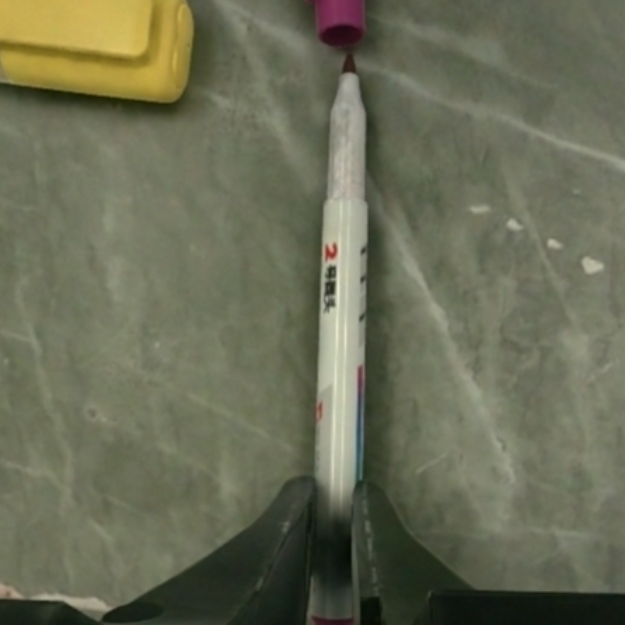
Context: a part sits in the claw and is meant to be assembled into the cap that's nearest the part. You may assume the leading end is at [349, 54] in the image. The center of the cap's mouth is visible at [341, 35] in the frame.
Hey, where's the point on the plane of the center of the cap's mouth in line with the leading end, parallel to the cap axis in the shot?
[348, 38]
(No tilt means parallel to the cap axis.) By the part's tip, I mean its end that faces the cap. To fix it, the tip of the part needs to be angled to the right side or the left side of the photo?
It needs to be angled to the left side.
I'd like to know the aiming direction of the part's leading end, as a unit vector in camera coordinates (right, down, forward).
[0.03, -1.00, 0.03]
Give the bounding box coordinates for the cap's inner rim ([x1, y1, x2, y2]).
[321, 24, 361, 45]
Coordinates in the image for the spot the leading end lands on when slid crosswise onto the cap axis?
[342, 51]
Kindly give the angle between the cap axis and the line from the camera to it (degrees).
64
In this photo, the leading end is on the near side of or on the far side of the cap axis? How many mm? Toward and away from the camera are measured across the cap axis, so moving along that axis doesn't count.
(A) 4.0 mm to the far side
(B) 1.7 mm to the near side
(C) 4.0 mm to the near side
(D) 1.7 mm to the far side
D
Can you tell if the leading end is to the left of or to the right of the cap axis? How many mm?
1.6 mm right
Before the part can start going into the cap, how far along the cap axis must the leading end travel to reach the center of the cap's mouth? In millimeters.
3.4 mm
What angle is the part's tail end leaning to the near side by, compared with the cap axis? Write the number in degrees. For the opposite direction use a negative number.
7
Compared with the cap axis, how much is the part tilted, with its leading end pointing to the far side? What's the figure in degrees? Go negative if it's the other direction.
7
